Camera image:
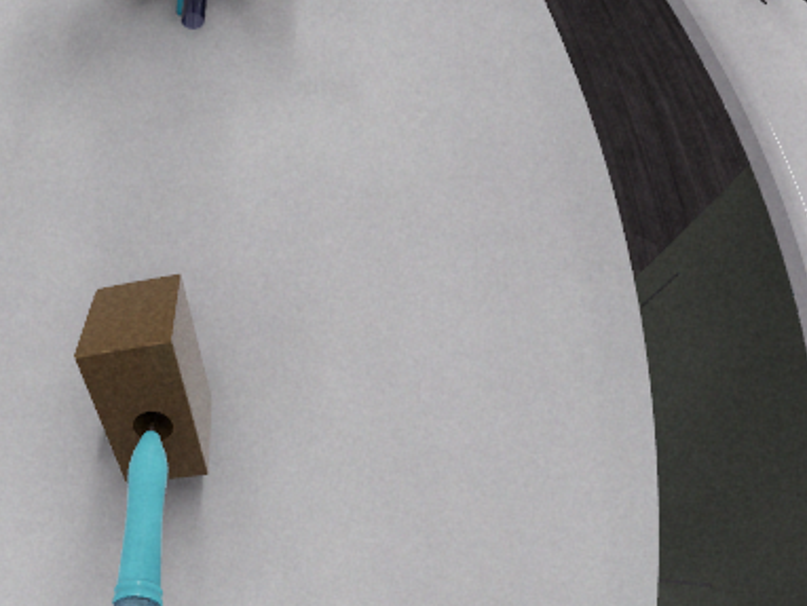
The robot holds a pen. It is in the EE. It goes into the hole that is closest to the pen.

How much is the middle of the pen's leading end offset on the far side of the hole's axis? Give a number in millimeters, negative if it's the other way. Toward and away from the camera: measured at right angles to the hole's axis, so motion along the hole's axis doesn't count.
-9.7
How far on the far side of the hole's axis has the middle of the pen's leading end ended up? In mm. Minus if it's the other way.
-9.7
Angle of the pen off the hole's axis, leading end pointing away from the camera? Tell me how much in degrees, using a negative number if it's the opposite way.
-1
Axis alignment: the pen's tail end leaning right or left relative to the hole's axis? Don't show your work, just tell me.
Right
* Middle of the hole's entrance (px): [153, 426]
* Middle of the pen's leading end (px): [152, 423]
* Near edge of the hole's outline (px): [155, 411]
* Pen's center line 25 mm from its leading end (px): [145, 496]
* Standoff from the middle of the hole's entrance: 9.5 mm
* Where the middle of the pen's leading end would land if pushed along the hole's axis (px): [155, 400]
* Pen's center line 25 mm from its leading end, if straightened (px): [141, 494]
